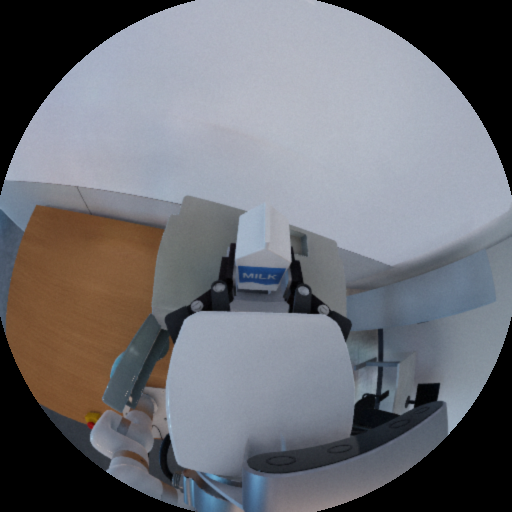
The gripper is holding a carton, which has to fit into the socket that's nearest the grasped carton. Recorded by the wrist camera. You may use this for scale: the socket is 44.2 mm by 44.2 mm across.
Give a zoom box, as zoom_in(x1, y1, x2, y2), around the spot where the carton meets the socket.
zoom_in(170, 180, 330, 340)
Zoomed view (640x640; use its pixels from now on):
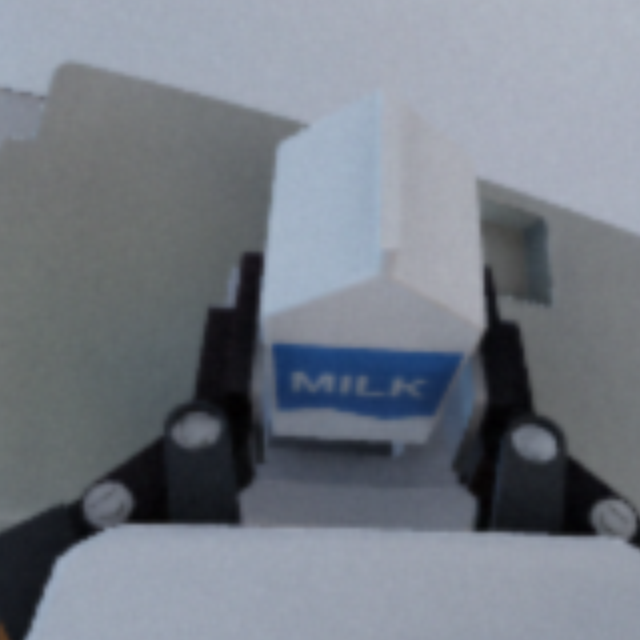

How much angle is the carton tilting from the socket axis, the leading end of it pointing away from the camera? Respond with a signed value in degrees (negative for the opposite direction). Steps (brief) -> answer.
If it were straight, the carton would be seen about 27° from end-on
It's seen about 23° from end-on
Its back end leans 27 - 23 = 4° towards the camera, so its leading end points away from the camera
=> 4

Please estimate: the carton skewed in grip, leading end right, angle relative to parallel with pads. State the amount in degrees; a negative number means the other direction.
0
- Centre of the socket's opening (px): [329, 383]
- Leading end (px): [352, 369]
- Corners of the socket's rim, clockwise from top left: [263, 314], [404, 324], [402, 457], [248, 446]
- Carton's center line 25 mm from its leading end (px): [358, 332]
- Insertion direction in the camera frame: [-0.05, 0.53, 0.85]
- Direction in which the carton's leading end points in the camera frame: [-0.05, 0.46, 0.88]

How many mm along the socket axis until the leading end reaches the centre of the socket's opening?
Can't tell exactly at this size: roughly 0 to 16 mm. A closer look would help.
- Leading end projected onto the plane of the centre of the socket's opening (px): [349, 386]
